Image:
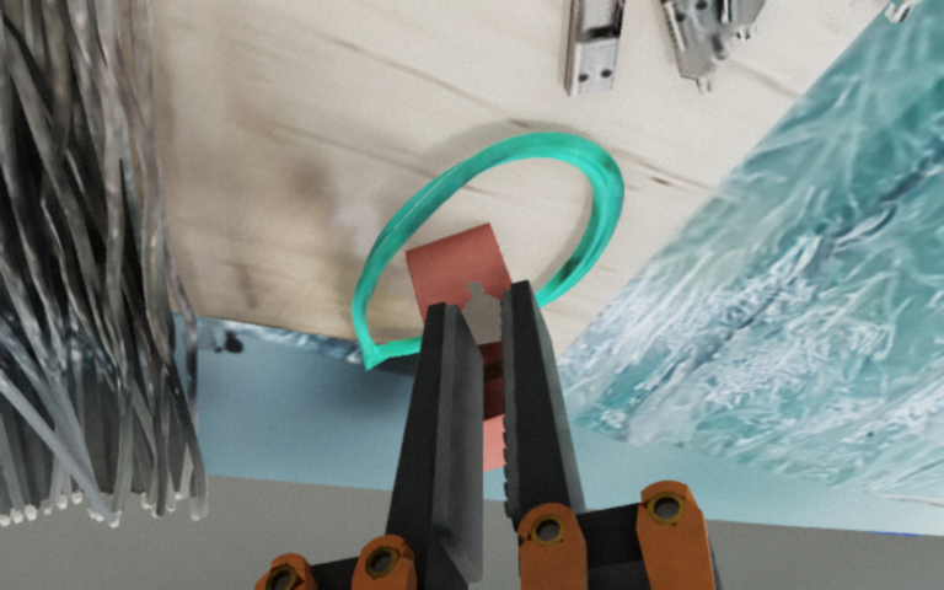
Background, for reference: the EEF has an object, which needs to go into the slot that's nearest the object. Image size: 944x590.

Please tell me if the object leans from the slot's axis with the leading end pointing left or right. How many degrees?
right, 2°
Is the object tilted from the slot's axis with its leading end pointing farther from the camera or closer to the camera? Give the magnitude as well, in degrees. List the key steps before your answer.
Leading end at [497, 345]
10 mm back along its center line: [484, 315]
If it were straight, that would be at [489, 323]
The difference has a component of 10.4 px farther from the camera
At about 3.33 px/mm, that's 10.4 / 3.33 = 3.1 mm
Its tail end leans asin(3.1 / 10) = 18° that way, so its leading end points closer to the camera
Answer: closer, 18°
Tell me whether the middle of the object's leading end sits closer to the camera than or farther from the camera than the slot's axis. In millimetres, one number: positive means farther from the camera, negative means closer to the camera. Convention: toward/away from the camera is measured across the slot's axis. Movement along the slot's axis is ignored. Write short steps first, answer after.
Leading end at [497, 345], slot at [496, 369]
Gap along the axis ≈ 13.2 mm
Pushed straight in, it lands at [506, 372]
Its miss has a component of 6.4 px closer to the camera
Scale that way ≈ 3.21 px/mm
Offset = 6.4 / 3.21 = 2.0 mm
Answer: -2.0
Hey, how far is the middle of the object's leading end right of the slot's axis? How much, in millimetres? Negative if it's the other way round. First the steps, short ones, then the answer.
Leading end at [497, 345], slot at [496, 369]
Gap along the axis ≈ 13.2 mm
Pushed straight in, it lands at [506, 372]
Its miss has a component of 8.6 px right
Scale that way ≈ 3.79 px/mm
Offset = 8.6 / 3.79 = 2.3 mm
Answer: 2.3
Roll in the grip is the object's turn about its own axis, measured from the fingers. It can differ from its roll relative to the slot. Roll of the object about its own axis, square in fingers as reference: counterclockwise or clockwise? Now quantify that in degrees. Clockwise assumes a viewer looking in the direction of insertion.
clockwise, 6°
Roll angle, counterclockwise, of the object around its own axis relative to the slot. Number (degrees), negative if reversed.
-17
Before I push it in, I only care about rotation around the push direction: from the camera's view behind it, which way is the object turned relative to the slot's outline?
Clockwise
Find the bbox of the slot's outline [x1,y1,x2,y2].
[470, 354, 522, 384]
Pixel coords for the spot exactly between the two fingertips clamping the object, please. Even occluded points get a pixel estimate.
[490, 332]
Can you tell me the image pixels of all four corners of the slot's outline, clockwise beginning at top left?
[470, 370], [517, 354], [522, 368], [475, 384]
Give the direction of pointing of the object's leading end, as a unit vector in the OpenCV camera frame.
[0.33, 0.77, 0.55]
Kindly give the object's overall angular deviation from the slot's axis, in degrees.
18°
